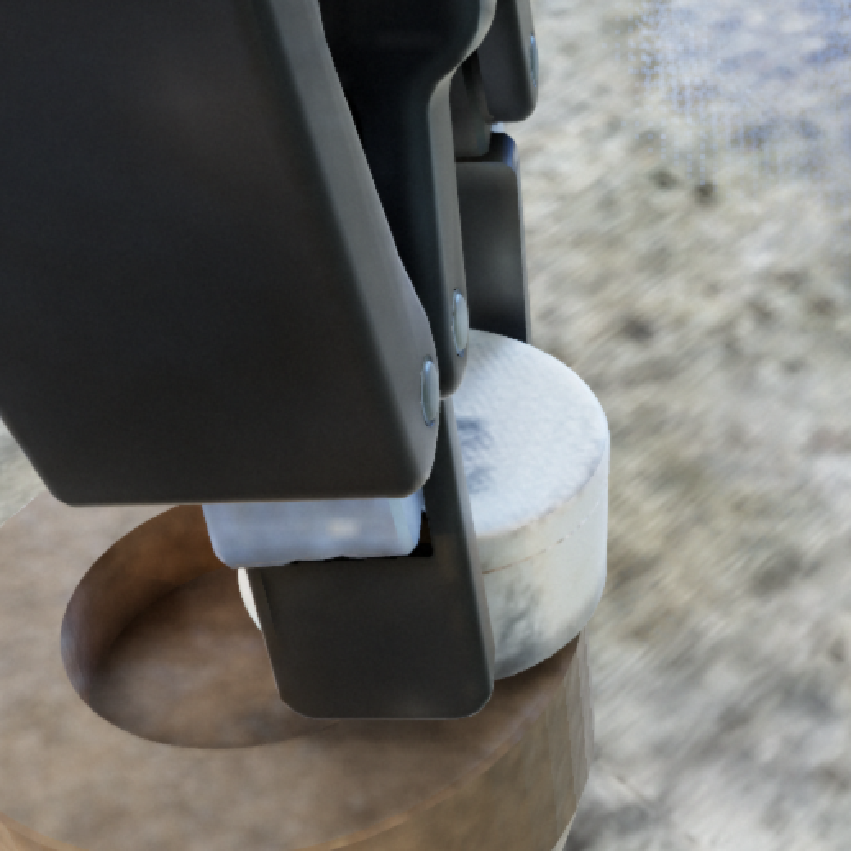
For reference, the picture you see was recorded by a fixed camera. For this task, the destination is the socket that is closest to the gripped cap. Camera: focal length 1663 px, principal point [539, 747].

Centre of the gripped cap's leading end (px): [423, 565]
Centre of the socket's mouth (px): [253, 605]
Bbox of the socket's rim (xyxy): [60, 482, 445, 748]
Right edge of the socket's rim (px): [441, 565]
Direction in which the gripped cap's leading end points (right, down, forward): [-0.03, 0.69, 0.72]
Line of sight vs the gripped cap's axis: 50°
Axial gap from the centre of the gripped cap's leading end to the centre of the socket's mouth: 3 mm
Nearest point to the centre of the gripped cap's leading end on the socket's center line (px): [248, 588]
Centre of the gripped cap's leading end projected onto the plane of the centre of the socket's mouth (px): [426, 582]

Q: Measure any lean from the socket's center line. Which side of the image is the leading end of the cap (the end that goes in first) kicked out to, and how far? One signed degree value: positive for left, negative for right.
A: 6°
